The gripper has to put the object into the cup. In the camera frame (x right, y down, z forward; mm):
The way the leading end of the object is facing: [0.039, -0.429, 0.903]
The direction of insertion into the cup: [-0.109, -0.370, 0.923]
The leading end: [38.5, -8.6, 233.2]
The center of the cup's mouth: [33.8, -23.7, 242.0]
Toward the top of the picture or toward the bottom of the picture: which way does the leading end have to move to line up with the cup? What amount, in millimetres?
10.7 mm up
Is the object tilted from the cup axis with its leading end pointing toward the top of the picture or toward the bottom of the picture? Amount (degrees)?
4° up
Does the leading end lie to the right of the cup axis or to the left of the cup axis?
Right
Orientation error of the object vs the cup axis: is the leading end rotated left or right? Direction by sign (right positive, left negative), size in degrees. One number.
8
